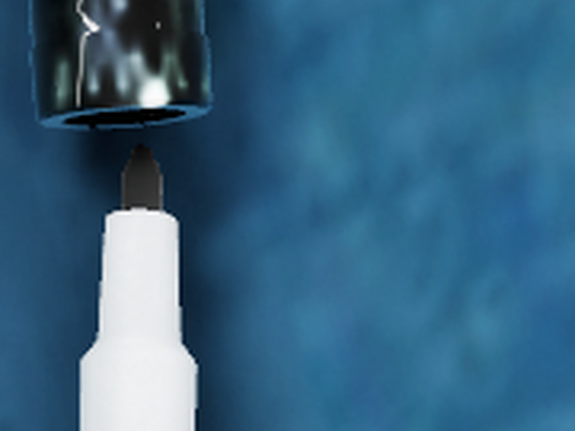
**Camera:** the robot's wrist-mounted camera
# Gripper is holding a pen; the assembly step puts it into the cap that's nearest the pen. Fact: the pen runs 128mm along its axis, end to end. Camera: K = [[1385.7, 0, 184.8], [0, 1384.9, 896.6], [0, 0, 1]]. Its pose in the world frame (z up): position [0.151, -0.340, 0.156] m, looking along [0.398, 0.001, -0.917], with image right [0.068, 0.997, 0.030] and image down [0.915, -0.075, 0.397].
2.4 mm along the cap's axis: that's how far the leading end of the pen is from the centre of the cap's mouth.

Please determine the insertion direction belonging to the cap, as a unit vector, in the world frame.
[-1.00, 0.00, 0.00]

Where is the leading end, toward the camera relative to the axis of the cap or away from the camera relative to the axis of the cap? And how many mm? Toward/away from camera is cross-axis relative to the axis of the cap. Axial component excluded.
Hard to tell from this view: probably between 1.0 mm toward and 10.0 mm away. I'd look again from closer, or from another side.

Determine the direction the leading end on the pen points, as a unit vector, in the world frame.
[-0.97, 0.10, -0.23]

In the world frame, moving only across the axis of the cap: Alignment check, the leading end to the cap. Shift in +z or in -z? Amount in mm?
Unclear from this view: probably between 7.0 mm -z and 3.0 mm +z. A closer look or another angle would help.

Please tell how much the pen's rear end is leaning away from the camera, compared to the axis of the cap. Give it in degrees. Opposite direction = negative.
-13

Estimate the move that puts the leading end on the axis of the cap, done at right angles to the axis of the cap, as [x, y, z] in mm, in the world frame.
[0.0, -1.5, 1.8]

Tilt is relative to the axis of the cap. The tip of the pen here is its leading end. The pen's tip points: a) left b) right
b

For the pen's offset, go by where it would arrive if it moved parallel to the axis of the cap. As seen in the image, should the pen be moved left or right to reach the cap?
Left

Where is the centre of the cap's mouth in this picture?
(124, 117)

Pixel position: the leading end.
(142, 146)

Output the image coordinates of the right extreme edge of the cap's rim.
(186, 112)

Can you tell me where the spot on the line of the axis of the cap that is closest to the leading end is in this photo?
(126, 146)

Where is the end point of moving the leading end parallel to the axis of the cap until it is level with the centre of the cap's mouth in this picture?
(140, 118)

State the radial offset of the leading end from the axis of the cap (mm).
2.4 mm
